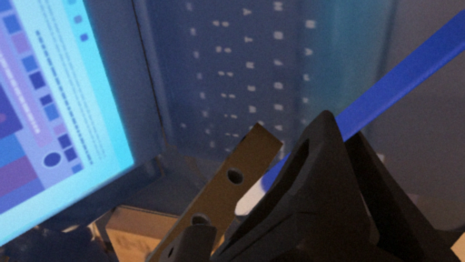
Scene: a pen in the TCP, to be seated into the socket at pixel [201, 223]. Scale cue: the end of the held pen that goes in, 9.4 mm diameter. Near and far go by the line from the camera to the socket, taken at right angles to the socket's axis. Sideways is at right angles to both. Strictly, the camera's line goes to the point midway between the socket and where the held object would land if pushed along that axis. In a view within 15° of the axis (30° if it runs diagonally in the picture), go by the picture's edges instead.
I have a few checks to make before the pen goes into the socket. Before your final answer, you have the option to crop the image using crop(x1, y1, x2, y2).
crop(170, 150, 280, 260)
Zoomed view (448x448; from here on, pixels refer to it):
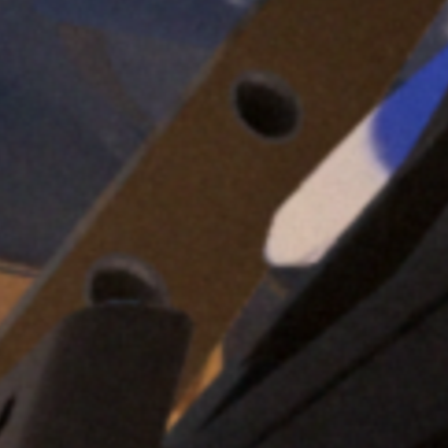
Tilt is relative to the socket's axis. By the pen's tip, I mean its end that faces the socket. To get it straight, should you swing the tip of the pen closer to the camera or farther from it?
closer
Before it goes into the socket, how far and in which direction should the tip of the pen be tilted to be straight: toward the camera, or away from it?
1.8° toward the camera
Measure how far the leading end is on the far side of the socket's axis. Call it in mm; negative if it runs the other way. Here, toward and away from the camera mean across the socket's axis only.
11.6
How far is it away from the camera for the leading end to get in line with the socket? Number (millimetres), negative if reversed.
-11.6
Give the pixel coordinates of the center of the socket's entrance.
[127, 297]
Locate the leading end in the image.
[273, 255]
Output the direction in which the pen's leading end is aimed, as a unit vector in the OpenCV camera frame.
[-0.45, 0.51, 0.73]
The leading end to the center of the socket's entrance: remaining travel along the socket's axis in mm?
14.1 mm
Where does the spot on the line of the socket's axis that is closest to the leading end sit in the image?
[171, 252]
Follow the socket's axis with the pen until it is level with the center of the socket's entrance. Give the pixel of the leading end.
[225, 298]
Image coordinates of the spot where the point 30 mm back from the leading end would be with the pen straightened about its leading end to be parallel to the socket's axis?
[388, 151]
